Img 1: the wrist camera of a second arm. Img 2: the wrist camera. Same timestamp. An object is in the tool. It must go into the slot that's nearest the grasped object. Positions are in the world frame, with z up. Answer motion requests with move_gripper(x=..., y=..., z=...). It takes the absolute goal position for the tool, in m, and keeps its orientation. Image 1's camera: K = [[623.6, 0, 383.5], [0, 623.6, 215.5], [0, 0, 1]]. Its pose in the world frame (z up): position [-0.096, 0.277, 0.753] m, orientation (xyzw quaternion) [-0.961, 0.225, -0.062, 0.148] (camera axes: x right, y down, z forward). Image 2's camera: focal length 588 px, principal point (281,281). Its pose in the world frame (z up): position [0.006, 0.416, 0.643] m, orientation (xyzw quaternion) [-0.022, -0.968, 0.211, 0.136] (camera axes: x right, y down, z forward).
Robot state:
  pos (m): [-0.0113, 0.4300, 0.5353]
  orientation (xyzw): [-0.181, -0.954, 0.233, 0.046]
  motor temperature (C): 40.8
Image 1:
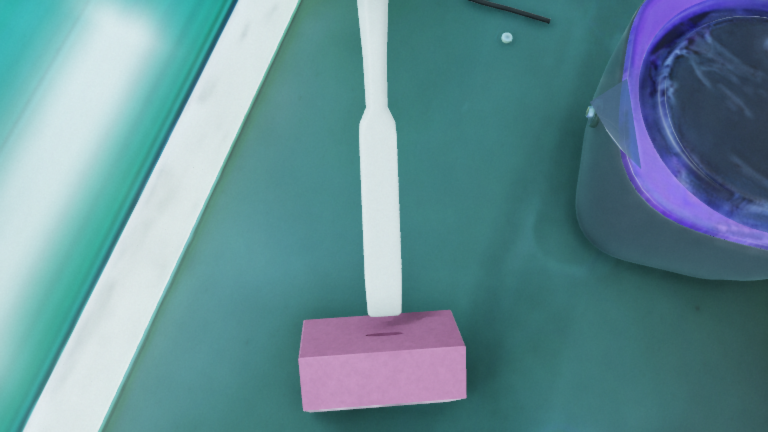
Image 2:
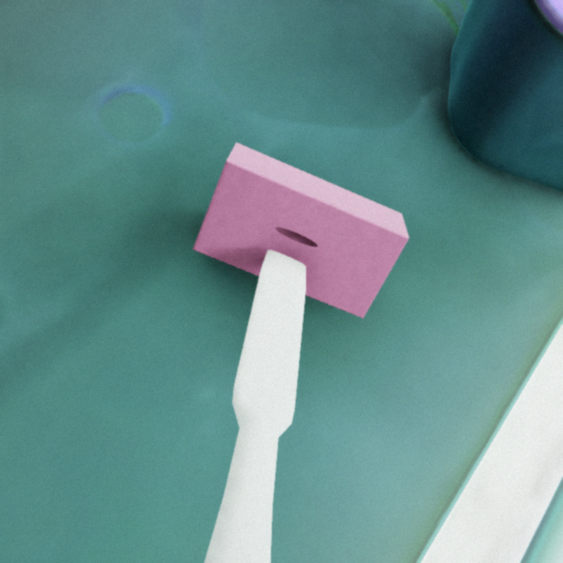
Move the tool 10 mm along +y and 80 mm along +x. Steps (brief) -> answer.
Now at [-0.0113, 0.4300, 0.5353]
Move by [0.0800, 0.0100, 0.0000]
x: -0.0113 + 0.0800 = 0.0687
y: 0.4300 + 0.0100 = 0.4400
z: 0.5353 + 0.0000 = 0.5353
Final answer: move_gripper(x=0.0687, y=0.4400, z=0.5353)
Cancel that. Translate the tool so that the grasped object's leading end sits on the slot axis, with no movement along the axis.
move_gripper(x=-0.0137, y=0.4269, z=0.5408)
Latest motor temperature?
40.8 C
